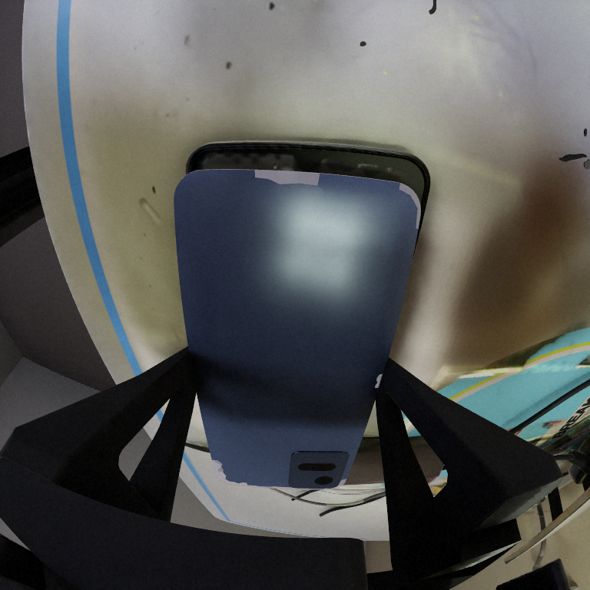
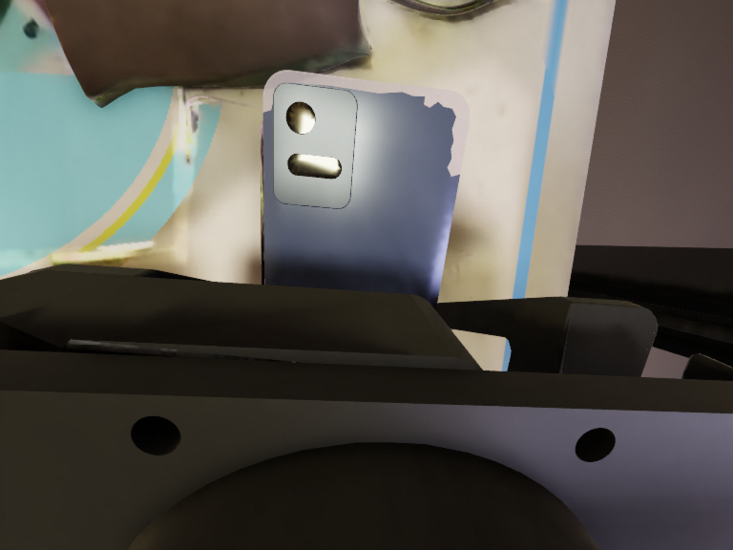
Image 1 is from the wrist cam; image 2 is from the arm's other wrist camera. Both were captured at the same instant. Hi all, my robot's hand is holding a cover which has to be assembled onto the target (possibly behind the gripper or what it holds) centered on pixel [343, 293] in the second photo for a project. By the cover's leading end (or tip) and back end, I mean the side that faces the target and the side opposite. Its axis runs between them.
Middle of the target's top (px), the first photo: (297,346)
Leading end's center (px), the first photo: (286,390)
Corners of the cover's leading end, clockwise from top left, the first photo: (174,170), (423,186), (343,484), (217,478)
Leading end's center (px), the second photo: (352,303)
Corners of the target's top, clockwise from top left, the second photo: (259,106), (428,127), (409,441), (260,457)
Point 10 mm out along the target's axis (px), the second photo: (346,297)
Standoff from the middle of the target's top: 23.6 mm
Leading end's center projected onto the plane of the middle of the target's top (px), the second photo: (345,293)
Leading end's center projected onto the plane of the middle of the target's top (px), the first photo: (295,346)
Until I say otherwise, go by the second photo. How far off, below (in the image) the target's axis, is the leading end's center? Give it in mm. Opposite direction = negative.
-0.4
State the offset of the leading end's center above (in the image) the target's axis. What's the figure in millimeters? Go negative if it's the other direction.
+0.4
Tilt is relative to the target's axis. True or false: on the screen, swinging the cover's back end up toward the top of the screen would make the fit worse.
False
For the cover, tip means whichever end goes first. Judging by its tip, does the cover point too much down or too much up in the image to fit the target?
up
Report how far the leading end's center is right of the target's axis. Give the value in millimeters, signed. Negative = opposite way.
+0.8
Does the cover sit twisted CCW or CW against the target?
It sits twisted 1.7° CW.
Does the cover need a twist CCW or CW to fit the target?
It needs a 1.7° twist CCW.
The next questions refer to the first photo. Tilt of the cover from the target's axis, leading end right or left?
Left
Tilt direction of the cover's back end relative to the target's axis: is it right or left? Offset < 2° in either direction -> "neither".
Right
